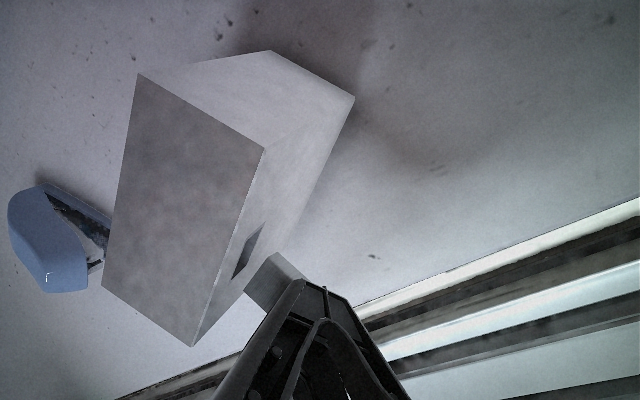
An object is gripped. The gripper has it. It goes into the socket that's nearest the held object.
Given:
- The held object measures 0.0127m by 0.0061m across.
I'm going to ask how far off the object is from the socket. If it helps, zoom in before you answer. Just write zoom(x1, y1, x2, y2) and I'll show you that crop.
zoom(160, 210, 280, 330)
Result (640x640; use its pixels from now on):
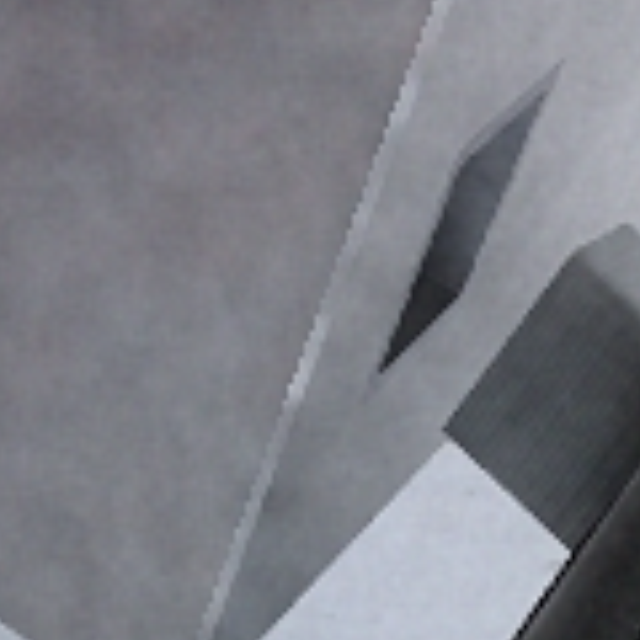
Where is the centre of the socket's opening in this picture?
[460, 234]
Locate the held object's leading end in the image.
[532, 327]
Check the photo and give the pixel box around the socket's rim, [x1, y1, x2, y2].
[374, 87, 547, 381]
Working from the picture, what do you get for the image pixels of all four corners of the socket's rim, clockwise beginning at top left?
[460, 164], [547, 87], [460, 296], [374, 381]
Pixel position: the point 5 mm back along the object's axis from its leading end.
[605, 394]
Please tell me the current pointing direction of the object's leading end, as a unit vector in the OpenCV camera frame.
[-0.75, -0.64, 0.19]
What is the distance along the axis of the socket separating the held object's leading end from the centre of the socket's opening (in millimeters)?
6
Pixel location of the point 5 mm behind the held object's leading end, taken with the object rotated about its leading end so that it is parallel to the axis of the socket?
[615, 380]
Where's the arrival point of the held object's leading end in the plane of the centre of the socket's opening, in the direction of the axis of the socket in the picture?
[438, 266]
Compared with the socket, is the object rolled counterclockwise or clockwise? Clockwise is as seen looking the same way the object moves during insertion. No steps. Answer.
Clockwise
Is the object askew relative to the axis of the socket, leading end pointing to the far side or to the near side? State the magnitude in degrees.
0.6° to the far side
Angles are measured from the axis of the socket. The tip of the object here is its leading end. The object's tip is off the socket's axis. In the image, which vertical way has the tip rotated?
Up
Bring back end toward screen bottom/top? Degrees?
Toward screen top, 9.5°
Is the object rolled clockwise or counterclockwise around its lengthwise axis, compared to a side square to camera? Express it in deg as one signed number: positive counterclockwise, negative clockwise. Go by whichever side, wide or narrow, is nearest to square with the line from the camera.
30.4
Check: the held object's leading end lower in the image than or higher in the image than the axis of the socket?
Lower
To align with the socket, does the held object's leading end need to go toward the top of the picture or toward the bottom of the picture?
Up
